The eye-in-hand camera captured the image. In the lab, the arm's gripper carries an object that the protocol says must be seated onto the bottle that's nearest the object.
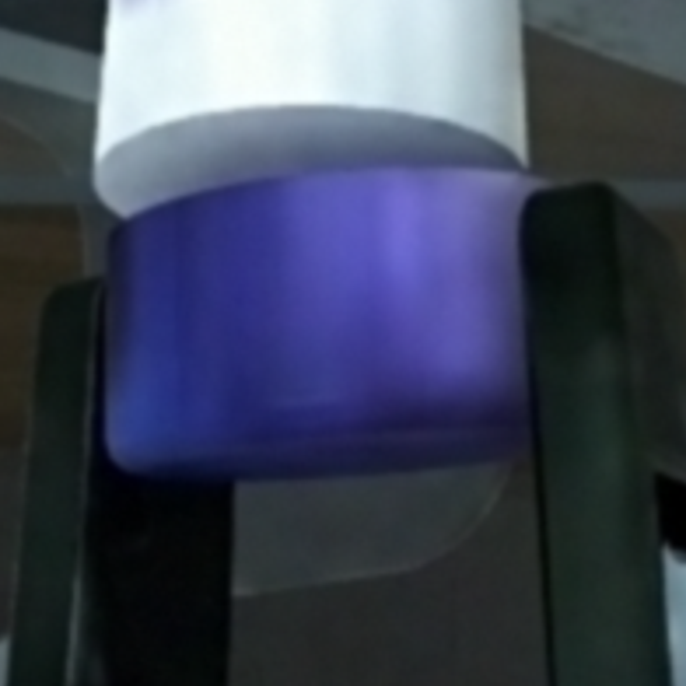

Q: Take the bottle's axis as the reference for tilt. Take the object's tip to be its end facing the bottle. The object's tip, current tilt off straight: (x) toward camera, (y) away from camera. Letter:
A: x
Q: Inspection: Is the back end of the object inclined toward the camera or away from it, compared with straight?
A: The back end is inclined 5.3° away from the camera.
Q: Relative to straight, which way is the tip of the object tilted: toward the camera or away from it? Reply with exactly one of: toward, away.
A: toward
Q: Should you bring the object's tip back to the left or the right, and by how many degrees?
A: The right, 3.3°
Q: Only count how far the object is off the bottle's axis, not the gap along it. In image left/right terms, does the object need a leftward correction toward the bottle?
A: Yes
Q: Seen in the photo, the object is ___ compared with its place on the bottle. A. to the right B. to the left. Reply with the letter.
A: A
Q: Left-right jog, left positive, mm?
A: 3 mm
